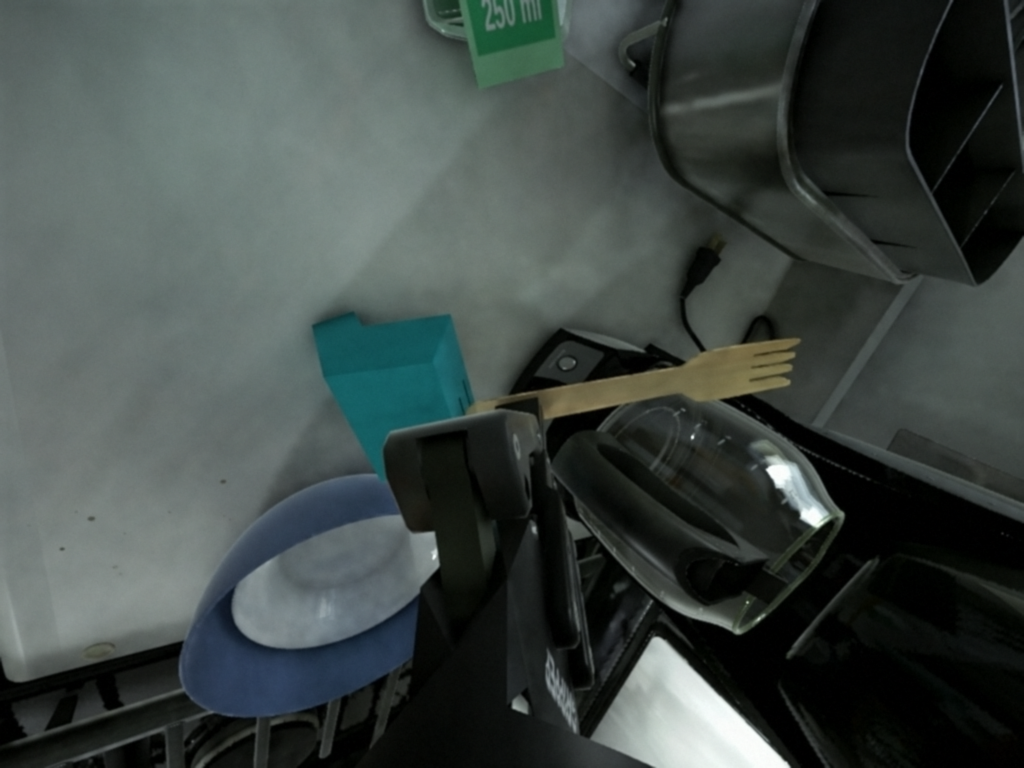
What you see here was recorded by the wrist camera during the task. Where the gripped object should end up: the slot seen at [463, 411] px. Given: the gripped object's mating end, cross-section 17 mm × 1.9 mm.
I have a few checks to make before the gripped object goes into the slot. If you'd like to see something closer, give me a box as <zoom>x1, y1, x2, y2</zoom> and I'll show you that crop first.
<zoom>440, 350, 620, 530</zoom>
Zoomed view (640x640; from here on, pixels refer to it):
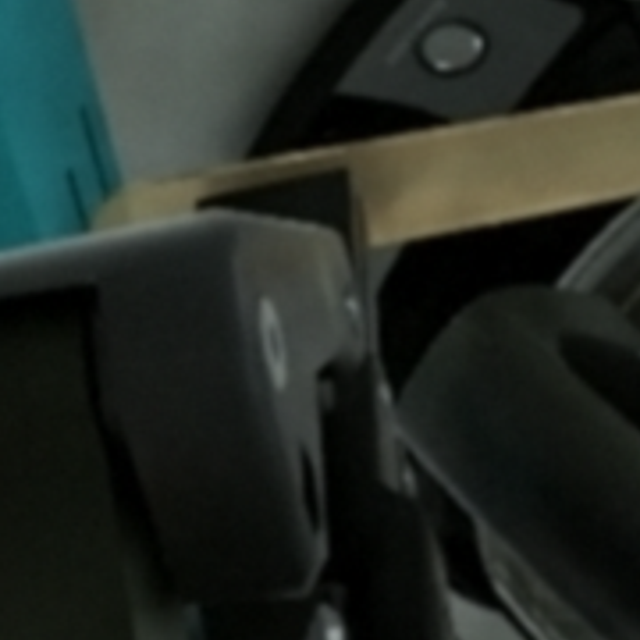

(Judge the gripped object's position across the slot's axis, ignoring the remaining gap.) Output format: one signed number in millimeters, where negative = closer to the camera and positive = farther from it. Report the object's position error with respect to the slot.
-5.4

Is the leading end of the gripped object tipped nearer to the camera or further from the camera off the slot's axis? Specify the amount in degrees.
Nearer, 3°

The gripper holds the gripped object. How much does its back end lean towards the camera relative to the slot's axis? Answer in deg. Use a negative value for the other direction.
-3
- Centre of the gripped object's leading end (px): (89, 246)
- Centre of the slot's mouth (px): (82, 218)
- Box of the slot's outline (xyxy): [67, 164, 97, 269]
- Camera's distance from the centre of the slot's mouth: 19.0 cm
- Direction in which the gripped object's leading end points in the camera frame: [-0.98, 0.18, 0.04]
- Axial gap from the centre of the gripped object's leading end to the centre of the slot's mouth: 1.9 mm
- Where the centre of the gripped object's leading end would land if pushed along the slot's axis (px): (76, 247)
